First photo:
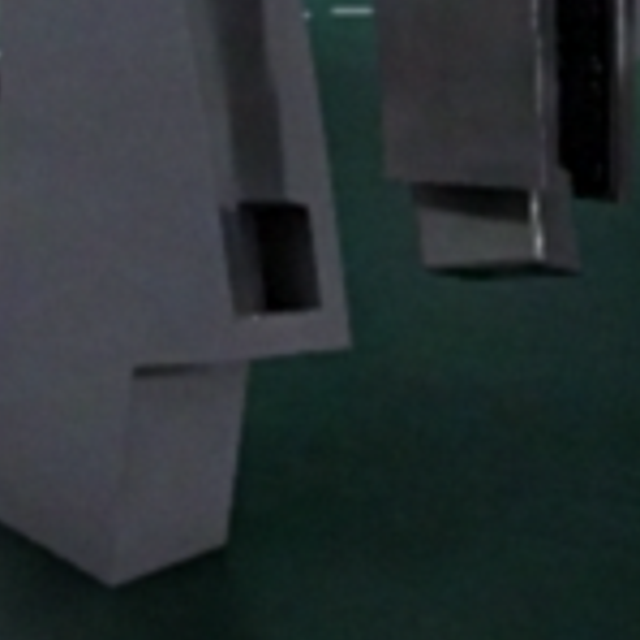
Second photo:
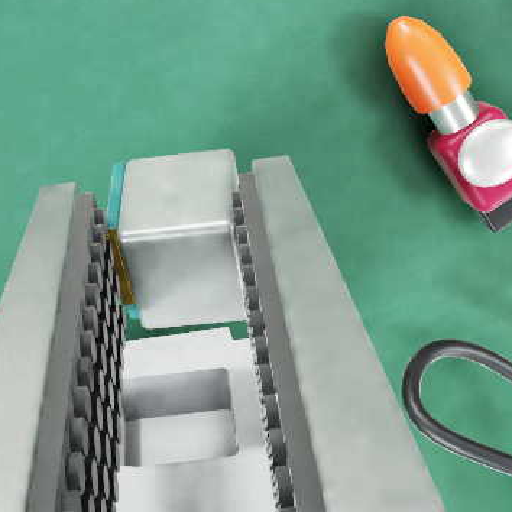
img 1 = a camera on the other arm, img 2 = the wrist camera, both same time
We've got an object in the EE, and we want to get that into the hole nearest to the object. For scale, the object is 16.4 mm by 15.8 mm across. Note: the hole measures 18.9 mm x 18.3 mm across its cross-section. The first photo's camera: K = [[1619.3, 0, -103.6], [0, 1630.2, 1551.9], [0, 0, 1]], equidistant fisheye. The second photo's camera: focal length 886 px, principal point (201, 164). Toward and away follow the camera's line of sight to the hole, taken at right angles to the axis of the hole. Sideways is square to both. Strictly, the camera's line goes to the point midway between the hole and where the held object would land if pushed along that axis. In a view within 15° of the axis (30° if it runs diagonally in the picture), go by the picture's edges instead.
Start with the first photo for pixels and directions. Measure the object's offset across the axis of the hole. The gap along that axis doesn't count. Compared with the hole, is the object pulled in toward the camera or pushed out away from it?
Pulled in
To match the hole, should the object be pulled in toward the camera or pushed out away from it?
Pushed out
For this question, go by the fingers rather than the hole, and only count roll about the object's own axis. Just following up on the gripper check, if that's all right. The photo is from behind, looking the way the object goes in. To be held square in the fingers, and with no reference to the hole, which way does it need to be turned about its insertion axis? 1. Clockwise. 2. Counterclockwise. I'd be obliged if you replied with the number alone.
2
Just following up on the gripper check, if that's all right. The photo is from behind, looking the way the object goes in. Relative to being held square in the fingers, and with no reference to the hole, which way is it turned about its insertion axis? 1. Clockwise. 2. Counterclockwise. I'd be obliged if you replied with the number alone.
1
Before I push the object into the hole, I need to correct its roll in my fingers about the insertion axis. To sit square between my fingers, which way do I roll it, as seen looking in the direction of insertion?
Counterclockwise
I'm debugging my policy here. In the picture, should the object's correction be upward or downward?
Downward
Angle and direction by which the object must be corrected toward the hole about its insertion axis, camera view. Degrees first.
5° counterclockwise
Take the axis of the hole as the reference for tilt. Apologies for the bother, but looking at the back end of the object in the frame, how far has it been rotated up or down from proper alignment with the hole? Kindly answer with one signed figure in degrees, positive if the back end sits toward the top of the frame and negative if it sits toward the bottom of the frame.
+4°
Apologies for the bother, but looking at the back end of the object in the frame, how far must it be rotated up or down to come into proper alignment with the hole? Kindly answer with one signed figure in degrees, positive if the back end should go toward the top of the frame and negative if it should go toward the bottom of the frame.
-4°
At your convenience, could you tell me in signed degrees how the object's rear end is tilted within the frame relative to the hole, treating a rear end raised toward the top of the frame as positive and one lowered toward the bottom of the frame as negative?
+4°
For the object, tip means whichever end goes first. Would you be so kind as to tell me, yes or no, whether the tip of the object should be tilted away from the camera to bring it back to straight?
Yes
